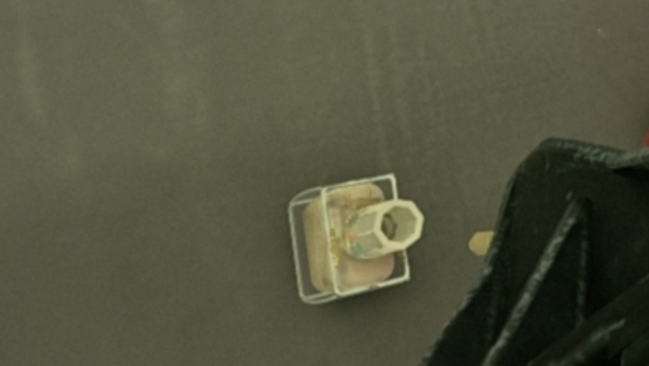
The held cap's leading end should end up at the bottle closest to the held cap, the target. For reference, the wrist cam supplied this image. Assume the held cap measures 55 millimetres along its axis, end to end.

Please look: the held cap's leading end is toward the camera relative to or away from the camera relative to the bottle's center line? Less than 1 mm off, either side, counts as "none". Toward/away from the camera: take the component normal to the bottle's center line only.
away

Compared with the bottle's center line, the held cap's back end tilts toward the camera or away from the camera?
away

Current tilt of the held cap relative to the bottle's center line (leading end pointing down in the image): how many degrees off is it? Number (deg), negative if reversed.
0.1

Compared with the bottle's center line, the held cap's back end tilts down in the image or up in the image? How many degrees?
0.1° up

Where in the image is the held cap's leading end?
[473, 245]

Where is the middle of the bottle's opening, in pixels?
[398, 224]

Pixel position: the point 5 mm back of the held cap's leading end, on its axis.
[484, 242]

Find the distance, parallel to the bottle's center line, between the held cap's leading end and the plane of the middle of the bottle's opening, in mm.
24 mm

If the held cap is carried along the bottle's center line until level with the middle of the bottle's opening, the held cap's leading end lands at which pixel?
[436, 252]

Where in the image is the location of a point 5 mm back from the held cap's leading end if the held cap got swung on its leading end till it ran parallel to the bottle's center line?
[482, 243]
